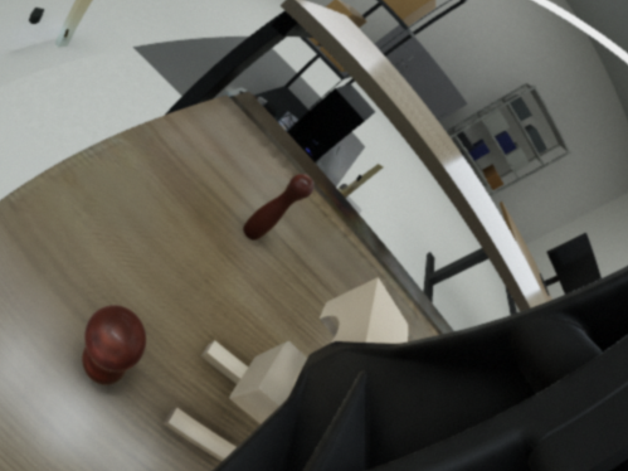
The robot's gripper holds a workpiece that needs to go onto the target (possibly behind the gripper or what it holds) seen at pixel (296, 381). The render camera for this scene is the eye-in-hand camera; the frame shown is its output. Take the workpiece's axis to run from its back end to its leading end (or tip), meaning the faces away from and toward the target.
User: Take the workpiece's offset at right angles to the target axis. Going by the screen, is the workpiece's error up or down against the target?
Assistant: The error is up on the screen.
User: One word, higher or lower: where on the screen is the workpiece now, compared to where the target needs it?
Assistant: higher
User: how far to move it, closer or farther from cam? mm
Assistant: closer, 2.2 mm
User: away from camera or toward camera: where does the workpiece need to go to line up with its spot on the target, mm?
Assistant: toward camera, 2.2 mm
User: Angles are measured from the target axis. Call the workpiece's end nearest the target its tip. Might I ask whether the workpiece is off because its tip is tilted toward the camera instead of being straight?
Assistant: Yes
